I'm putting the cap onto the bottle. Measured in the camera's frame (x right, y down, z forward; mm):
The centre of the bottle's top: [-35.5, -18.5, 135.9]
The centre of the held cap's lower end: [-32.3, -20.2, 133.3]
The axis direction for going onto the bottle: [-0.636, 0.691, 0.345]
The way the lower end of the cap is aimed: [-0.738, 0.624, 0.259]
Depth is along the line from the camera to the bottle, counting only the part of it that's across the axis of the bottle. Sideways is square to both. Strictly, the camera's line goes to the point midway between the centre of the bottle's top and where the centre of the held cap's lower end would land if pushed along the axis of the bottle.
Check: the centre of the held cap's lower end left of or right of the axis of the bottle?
right
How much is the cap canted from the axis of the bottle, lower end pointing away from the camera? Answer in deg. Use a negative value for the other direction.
-3
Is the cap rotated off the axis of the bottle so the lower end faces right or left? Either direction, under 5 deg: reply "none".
left
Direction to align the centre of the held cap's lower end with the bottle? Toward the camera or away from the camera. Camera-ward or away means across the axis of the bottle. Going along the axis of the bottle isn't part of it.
away
